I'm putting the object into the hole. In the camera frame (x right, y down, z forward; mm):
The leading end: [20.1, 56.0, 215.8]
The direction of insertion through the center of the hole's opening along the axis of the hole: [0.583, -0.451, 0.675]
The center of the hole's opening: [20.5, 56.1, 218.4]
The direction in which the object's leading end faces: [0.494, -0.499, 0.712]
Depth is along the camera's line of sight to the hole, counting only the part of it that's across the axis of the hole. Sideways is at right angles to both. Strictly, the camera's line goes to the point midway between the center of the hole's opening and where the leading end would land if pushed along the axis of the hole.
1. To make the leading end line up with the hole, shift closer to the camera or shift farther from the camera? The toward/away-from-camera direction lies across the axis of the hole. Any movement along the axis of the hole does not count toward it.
Farther
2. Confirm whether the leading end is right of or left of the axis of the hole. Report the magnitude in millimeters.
0.3 mm right
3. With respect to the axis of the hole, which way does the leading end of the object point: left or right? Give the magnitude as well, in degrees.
6 degrees left
